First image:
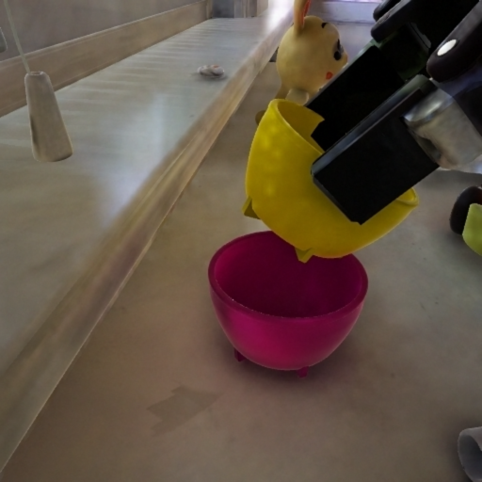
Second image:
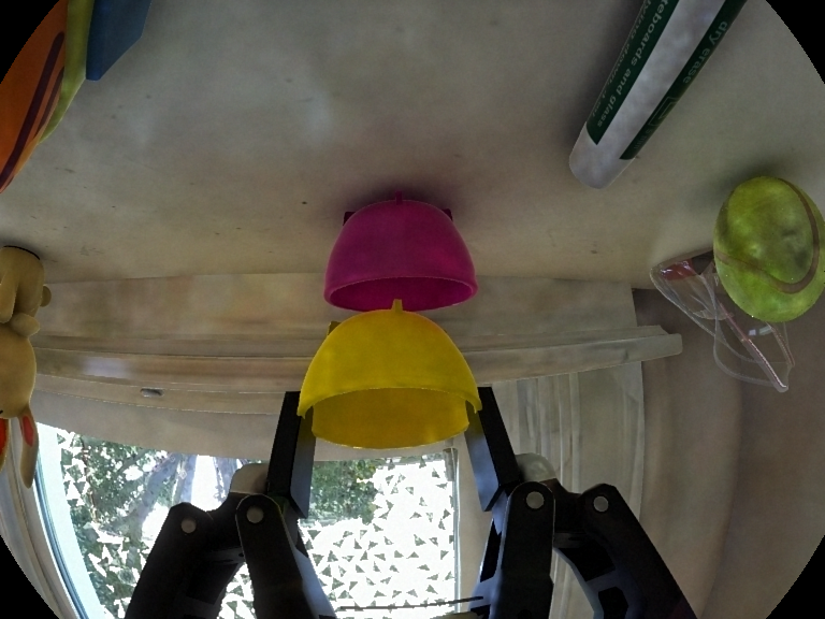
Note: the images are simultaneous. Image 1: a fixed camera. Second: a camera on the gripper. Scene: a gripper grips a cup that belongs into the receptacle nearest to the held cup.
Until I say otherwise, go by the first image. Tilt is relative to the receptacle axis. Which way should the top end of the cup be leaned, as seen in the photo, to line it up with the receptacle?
Left
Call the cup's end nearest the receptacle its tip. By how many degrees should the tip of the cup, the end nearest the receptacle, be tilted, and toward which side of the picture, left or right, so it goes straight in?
28° to the right
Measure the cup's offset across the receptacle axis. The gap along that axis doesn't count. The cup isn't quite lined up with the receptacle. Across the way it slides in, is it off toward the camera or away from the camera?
away
